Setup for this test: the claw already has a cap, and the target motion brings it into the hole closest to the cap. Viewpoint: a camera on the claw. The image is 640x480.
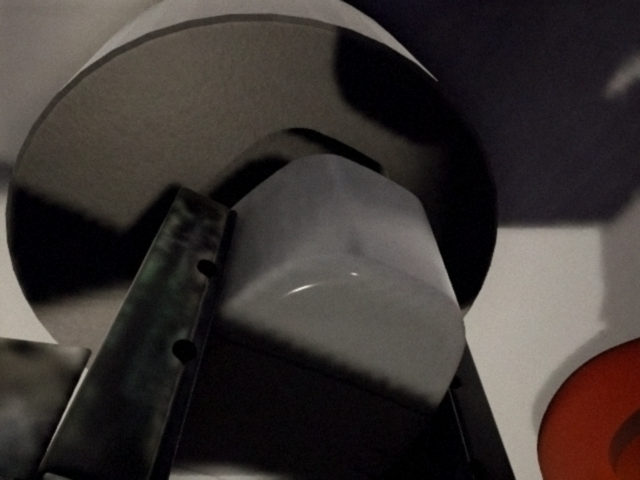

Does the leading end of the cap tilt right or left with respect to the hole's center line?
right

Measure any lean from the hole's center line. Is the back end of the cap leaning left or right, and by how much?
Left, 5°

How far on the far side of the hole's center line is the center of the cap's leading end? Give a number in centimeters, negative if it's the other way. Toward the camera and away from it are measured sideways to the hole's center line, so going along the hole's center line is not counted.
-0.15

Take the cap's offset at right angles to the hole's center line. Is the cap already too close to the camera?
Yes

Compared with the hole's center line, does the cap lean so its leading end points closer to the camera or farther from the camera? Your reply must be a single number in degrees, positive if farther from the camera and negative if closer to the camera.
0

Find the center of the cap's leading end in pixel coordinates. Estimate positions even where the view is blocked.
[289, 298]

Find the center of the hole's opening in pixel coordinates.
[266, 269]

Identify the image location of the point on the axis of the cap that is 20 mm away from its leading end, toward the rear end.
[284, 414]

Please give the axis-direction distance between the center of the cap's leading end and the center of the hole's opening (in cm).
0.93 cm

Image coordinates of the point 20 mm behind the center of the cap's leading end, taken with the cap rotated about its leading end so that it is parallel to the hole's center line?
[301, 413]

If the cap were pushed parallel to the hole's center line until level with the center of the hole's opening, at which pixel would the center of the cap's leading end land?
[286, 260]

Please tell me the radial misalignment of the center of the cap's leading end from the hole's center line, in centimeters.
0.35 cm
